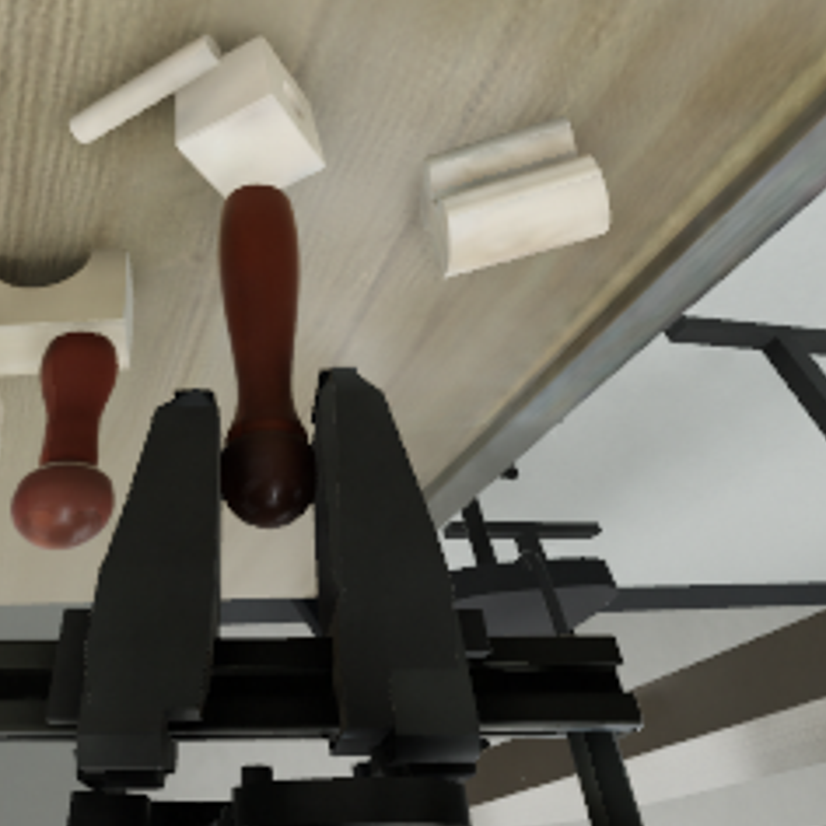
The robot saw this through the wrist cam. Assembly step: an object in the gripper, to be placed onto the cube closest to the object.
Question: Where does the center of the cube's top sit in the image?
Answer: [252, 158]
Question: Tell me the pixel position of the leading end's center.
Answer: [256, 206]
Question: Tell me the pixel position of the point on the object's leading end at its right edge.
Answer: [291, 203]
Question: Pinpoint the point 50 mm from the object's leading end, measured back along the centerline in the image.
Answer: [265, 401]
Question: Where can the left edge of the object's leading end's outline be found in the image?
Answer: [221, 209]
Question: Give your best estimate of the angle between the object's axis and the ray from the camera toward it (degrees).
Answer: 48°
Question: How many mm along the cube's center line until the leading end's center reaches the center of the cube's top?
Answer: 14.0 mm
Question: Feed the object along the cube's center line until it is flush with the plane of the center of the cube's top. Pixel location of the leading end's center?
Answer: [251, 167]
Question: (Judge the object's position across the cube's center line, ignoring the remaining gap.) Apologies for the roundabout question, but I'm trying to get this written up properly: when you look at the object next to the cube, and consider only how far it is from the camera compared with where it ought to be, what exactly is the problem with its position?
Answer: It's too far from the camera
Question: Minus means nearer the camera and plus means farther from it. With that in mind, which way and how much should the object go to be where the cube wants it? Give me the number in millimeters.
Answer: -3.1 mm
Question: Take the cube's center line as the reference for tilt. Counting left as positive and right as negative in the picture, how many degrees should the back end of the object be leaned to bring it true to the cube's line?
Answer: -3°
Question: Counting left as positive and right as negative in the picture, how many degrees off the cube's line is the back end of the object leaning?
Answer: 3°
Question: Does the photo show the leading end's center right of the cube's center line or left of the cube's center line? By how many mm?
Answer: left, 0.6 mm
